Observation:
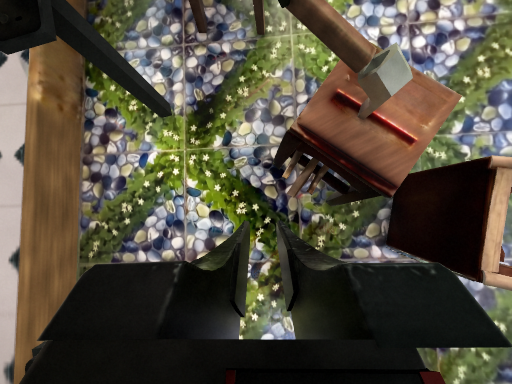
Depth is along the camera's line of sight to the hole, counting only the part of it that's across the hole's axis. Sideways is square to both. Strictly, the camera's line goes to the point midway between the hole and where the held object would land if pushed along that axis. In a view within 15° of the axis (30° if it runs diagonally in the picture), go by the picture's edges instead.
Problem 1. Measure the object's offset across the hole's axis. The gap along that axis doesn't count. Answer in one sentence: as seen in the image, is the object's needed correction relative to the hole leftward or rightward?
Its needed correction is rightward.
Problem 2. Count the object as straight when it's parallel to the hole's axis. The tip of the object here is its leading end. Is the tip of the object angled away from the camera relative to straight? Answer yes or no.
no
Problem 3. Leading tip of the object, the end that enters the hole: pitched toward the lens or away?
Toward the lens
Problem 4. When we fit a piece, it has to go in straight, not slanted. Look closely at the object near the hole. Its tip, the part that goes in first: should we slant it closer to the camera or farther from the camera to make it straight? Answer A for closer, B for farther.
B
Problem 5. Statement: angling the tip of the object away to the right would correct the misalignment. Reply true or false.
false
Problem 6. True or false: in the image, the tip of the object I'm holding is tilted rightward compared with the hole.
True
